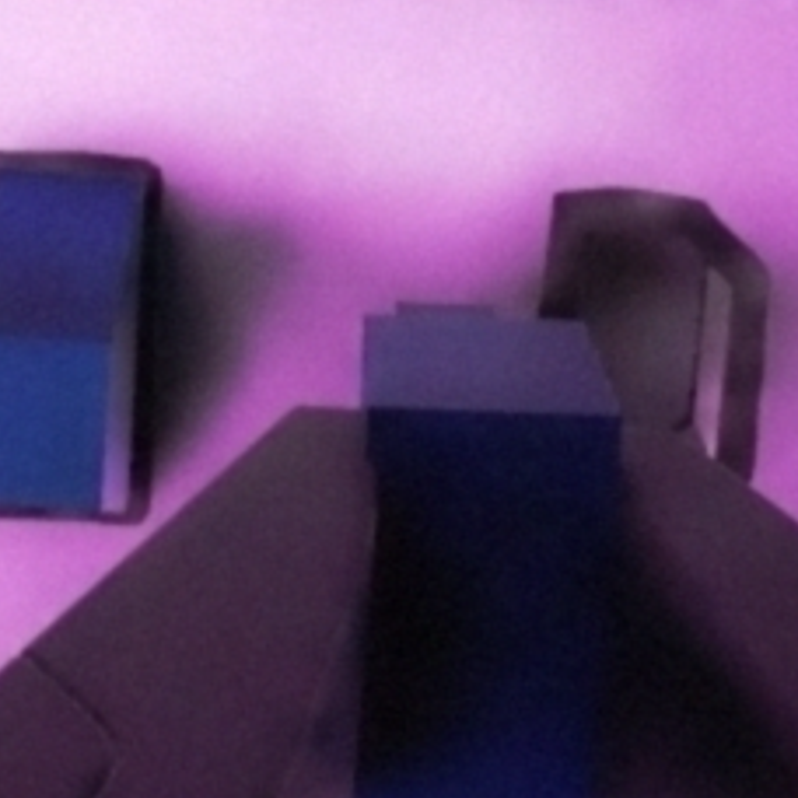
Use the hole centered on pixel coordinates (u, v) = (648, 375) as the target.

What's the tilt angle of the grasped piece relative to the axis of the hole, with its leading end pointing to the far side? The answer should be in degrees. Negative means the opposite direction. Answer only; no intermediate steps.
1
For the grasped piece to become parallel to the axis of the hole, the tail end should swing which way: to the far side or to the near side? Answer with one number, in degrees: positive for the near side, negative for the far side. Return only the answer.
-1
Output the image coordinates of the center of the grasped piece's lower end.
(454, 440)
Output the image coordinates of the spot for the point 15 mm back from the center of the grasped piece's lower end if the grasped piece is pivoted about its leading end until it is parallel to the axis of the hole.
(472, 537)
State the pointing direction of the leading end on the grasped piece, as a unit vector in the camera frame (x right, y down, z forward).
[0.04, -0.20, 0.98]
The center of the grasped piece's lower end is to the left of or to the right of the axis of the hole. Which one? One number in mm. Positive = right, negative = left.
-12.3
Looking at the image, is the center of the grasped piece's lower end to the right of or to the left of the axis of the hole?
left
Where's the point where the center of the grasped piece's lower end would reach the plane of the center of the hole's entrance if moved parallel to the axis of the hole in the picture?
(447, 397)
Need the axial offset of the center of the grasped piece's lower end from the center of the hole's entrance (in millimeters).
7.9
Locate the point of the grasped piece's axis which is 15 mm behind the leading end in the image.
(469, 533)
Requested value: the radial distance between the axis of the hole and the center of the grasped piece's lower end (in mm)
12.5
